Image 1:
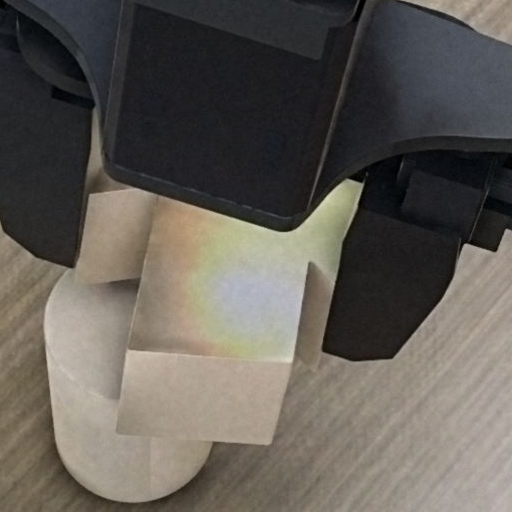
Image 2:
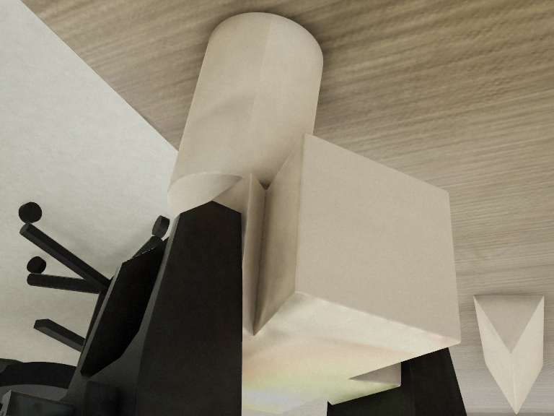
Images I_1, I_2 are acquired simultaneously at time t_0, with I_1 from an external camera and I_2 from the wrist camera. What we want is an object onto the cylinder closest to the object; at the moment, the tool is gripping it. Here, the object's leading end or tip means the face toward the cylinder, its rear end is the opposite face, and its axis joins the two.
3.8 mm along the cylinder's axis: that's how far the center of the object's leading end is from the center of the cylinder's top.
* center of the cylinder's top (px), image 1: (132, 320)
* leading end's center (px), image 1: (214, 279)
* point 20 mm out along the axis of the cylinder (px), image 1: (131, 266)
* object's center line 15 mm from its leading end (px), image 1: (222, 235)
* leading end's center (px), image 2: (297, 234)
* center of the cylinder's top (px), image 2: (232, 211)
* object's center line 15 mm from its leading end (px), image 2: (294, 299)
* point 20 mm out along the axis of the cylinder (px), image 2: (214, 296)
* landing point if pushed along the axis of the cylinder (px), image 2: (299, 218)
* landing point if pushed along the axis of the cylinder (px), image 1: (213, 289)
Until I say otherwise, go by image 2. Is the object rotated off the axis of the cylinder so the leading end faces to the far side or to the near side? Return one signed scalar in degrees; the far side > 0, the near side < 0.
1.4
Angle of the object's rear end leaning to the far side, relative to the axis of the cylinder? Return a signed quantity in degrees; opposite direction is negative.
-1.4
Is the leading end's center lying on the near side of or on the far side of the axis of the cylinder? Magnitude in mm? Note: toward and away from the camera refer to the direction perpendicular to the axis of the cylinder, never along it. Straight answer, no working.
near side, 2.2 mm
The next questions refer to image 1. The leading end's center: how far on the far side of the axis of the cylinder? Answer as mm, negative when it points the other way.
5.7
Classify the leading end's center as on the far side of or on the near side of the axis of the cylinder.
far side
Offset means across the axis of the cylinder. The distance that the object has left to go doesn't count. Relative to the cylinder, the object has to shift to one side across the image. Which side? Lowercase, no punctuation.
left
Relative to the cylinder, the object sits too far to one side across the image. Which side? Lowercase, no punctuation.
right
